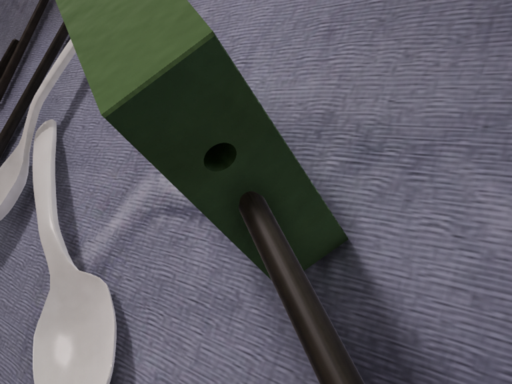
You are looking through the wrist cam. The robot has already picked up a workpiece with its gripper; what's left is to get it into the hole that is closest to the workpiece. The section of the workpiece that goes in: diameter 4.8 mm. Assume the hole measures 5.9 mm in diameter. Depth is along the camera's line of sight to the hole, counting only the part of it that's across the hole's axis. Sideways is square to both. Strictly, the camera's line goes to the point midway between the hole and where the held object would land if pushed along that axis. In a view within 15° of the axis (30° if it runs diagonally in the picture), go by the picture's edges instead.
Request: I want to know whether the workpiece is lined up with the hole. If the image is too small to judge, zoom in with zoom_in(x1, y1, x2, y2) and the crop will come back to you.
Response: zoom_in(130, 130, 370, 370)
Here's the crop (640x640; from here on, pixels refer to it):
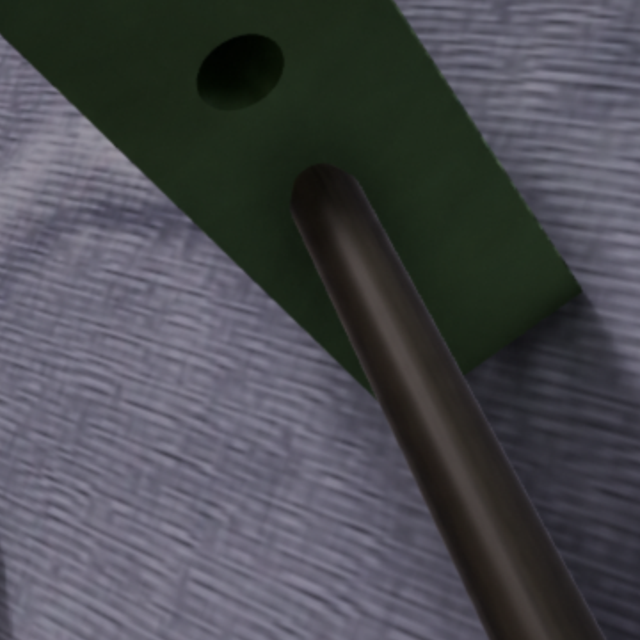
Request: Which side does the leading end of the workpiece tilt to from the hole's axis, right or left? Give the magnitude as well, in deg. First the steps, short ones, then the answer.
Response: Leading end at (316, 182)
30 mm back along its center line: (530, 607)
If it were straight, that would be at (573, 591)
The difference has a component of 44.7 px left
At about 21.6 px/mm, that's 44.7 / 21.6 = 2.1 mm
Its tail end leans asin(2.1 / 30) = 4° that way, so its leading end points right
Answer: 4 deg right
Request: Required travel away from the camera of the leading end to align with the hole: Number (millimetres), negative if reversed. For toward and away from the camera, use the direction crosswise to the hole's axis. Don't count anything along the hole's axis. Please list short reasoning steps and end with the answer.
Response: Leading end at (316, 182), hole at (240, 73)
Gap along the axis ≈ 9.1 mm
Pushed straight in, it lands at (261, 94)
Its miss has a component of 28.9 px farther from the camera
Scale that way ≈ 11.3 px/mm
Offset = 28.9 / 11.3 = 2.6 mm
Answer: -2.6
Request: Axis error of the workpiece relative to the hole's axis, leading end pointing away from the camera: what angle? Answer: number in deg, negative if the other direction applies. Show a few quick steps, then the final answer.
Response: If it were straight, the workpiece would be seen about 48° from end-on
It's seen about 47° from end-on
Its tail end leans 48 - 47 = 1° closer to the camera, so its leading end points farther from the camera
Answer: 1
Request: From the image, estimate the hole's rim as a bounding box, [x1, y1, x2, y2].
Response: [196, 34, 283, 110]
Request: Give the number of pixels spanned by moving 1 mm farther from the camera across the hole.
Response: 11.5
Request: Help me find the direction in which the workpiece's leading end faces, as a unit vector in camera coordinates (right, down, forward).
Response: [-0.34, -0.64, 0.69]
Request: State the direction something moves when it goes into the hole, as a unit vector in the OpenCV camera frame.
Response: [-0.41, -0.63, 0.67]
